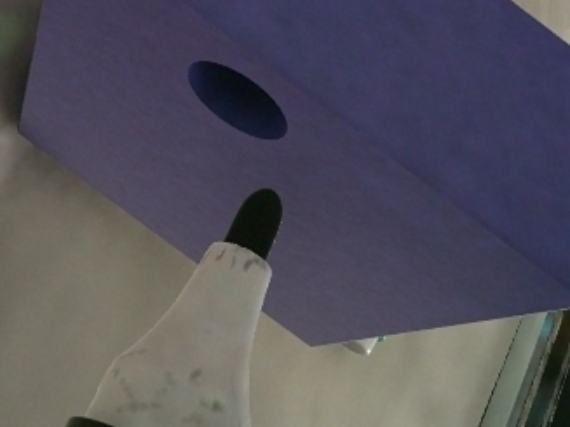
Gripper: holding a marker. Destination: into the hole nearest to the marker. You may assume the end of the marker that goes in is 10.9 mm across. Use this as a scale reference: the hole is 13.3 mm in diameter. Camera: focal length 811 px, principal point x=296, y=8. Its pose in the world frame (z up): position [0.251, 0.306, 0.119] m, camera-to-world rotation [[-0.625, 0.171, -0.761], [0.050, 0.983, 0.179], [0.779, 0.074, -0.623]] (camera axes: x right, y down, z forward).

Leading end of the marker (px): x=271, y=190
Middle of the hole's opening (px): x=236, y=101
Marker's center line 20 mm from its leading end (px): x=184, y=385
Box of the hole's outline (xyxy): [187, 61, 287, 139]
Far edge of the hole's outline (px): x=225, y=122
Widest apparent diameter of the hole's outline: 117 px
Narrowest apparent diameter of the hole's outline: 49 px
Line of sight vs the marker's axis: 66 degrees
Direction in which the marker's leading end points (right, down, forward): [0.36, -0.72, 0.59]
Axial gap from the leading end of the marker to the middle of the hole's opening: 8.1 mm
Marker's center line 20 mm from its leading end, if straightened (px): x=157, y=372
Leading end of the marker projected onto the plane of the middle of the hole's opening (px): x=310, y=129

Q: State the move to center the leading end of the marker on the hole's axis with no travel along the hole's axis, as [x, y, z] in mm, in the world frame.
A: [1.4, -2.1, -9.3]

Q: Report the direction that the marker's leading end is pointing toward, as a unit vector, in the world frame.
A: [-0.80, -0.58, -0.14]

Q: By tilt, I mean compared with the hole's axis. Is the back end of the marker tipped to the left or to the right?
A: right

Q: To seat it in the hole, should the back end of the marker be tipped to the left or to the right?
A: left

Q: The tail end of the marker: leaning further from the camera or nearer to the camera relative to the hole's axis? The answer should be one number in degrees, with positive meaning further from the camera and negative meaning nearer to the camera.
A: -4

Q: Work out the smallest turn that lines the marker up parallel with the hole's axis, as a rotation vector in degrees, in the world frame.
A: [-5, 7, -2]

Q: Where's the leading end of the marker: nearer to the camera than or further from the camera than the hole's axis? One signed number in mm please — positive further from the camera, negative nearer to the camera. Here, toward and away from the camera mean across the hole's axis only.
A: -4.7

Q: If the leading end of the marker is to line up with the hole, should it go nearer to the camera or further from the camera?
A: Further

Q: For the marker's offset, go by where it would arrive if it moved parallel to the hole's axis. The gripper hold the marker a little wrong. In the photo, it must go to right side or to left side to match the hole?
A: Left side

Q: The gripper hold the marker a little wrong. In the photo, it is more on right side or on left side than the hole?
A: Right side
